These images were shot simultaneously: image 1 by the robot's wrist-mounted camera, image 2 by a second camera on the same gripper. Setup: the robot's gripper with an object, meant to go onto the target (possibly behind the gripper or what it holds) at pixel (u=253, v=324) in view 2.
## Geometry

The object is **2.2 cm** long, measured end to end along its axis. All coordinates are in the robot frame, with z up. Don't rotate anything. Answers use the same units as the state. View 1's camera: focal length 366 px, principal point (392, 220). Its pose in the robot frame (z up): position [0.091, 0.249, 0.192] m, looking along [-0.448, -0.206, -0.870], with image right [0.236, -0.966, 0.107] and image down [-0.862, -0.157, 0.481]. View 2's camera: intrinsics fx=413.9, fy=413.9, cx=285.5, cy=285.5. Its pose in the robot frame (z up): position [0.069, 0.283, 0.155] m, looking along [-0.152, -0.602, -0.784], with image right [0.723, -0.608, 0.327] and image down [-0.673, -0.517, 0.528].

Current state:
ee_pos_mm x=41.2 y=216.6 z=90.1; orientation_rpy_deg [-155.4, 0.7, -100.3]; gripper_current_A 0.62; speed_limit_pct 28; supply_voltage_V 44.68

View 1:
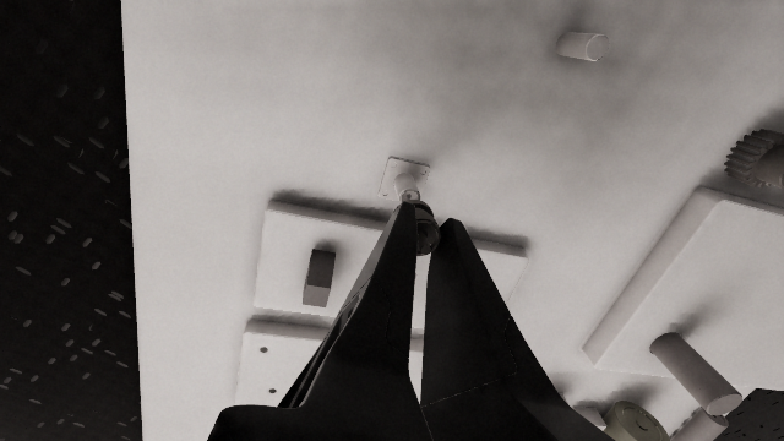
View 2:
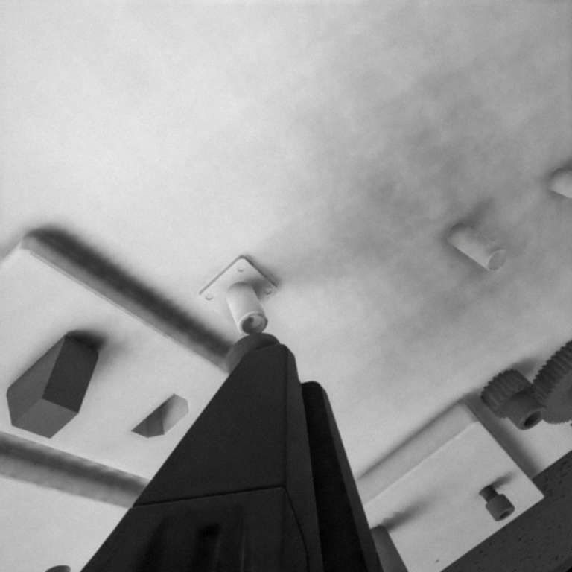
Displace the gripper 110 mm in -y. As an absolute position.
x=41.2 y=106.6 z=90.1

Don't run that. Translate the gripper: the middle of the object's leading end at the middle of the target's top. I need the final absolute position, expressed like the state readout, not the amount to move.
x=44.8 y=217.2 z=81.9
